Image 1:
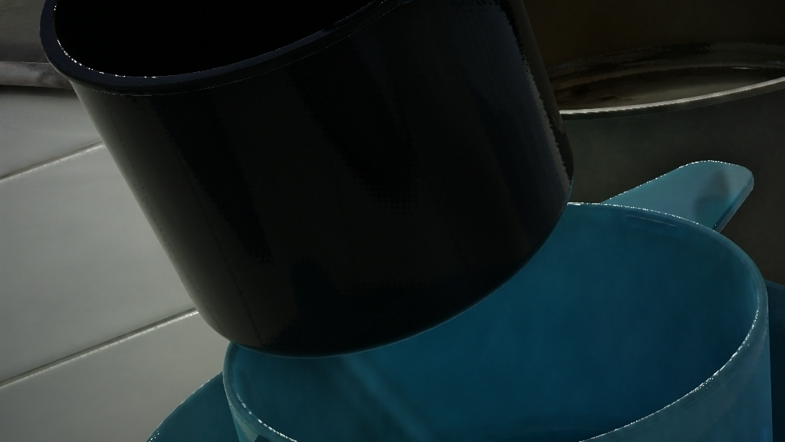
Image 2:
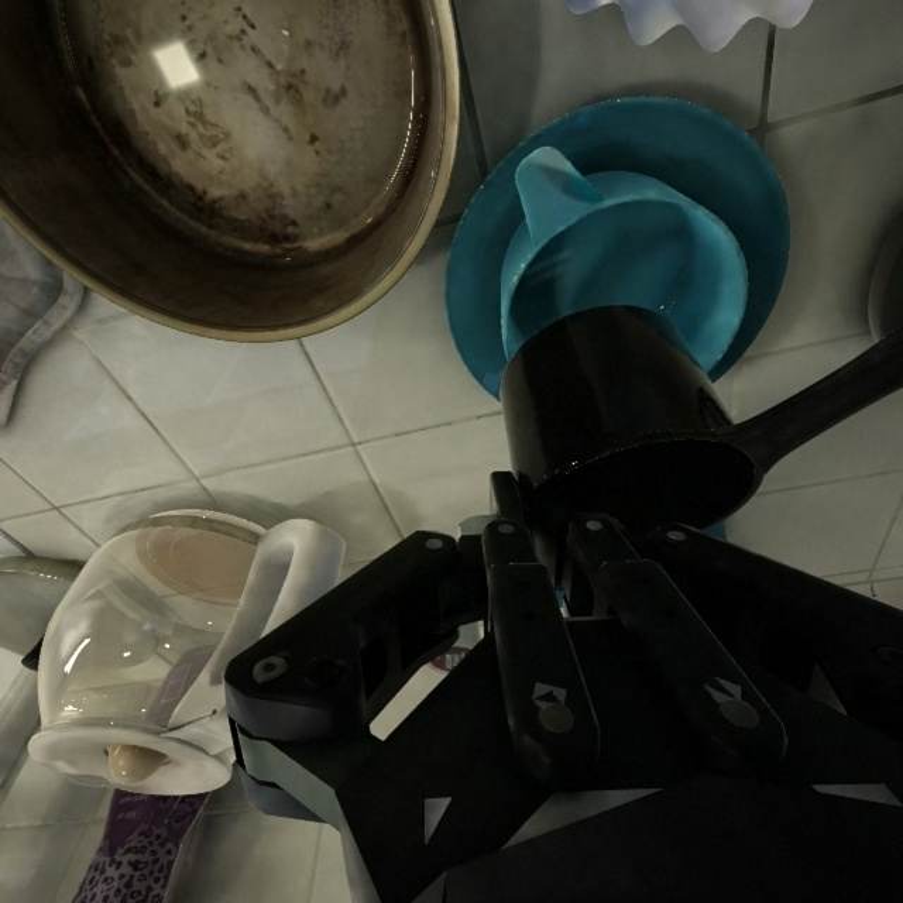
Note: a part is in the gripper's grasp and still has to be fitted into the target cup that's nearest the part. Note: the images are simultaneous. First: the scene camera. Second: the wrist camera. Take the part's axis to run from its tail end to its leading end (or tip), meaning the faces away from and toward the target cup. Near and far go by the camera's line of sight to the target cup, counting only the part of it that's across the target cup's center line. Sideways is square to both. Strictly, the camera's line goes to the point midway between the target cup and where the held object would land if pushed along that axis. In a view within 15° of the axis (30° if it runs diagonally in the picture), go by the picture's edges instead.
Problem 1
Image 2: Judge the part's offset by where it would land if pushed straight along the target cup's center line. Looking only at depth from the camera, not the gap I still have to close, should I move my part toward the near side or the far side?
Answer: Toward the near side.

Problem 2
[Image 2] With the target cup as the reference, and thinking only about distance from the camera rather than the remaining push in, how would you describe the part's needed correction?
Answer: Closer to the camera

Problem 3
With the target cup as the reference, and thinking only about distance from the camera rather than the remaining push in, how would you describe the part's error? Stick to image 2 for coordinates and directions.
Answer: Further from the camera than the target

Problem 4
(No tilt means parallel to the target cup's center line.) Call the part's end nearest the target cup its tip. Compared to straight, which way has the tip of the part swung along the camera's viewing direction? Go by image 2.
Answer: Toward the camera

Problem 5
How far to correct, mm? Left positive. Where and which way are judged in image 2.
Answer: -18.7 mm

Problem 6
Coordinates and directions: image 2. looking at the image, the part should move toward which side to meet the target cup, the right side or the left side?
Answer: the right side

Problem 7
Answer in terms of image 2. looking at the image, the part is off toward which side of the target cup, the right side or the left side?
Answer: the left side
